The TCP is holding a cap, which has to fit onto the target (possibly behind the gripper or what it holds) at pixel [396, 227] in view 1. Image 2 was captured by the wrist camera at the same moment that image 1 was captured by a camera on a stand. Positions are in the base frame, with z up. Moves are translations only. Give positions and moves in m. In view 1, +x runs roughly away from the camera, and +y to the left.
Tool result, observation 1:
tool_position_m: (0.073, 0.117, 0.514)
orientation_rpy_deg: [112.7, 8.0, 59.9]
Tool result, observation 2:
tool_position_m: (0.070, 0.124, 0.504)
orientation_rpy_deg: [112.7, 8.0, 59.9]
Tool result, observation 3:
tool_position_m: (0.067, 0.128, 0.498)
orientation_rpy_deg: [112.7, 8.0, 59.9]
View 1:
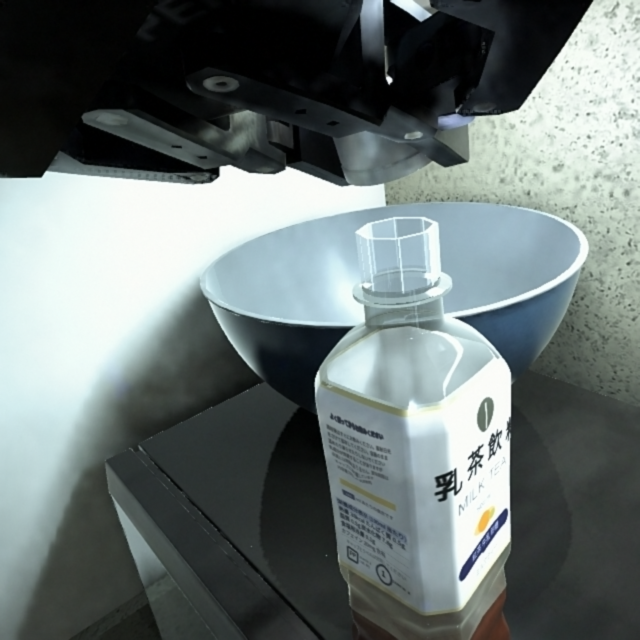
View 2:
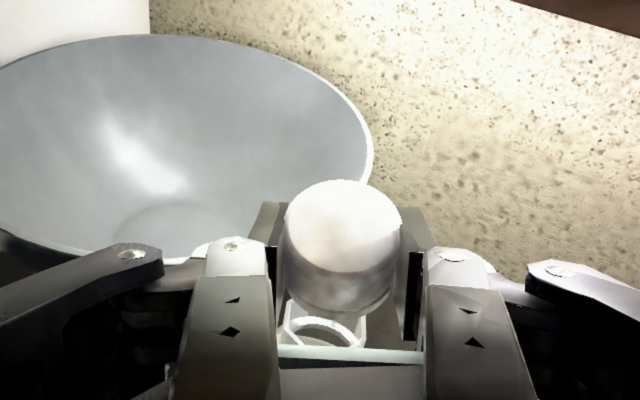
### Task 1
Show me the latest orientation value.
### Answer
[112.7, 8.0, 59.9]
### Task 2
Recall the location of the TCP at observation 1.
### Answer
(0.073, 0.117, 0.514)
